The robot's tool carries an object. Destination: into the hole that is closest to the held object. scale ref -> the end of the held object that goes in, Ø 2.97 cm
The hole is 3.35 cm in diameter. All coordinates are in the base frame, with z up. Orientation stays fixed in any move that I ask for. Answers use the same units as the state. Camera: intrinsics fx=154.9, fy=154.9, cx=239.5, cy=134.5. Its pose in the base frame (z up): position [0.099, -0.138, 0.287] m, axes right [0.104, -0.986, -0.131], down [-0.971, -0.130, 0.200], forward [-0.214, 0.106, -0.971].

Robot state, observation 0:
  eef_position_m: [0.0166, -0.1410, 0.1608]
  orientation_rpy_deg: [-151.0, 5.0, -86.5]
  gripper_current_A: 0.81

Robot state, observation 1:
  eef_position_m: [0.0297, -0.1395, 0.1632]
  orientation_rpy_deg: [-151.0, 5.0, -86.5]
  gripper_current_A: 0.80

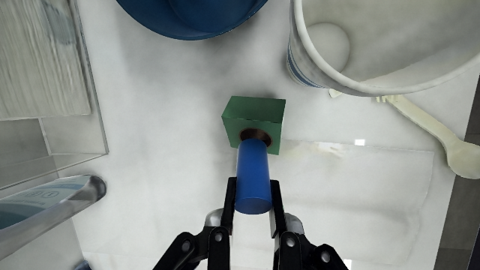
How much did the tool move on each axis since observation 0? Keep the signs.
[0.0131, 0.0015, 0.0024]
